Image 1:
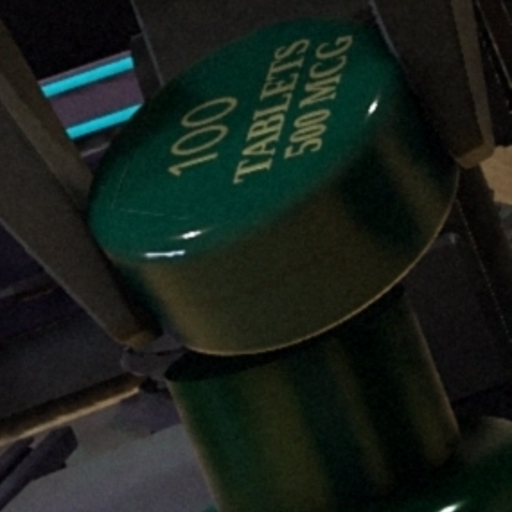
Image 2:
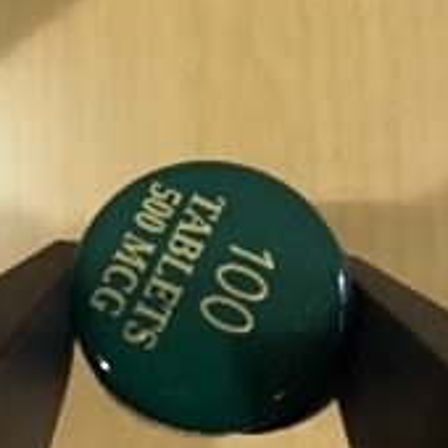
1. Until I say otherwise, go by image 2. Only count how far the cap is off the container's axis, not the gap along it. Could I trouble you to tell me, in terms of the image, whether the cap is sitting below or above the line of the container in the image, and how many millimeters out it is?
Above, 9.1 mm

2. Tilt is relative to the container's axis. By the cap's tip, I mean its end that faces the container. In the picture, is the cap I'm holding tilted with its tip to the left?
Yes

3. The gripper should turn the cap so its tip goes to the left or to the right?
So the tip goes to the right.

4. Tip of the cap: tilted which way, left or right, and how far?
10° to the left

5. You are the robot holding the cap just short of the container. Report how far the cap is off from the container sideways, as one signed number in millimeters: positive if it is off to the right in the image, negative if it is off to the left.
-7.1 mm

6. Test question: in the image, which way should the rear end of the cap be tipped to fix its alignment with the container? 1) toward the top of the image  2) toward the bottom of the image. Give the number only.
2
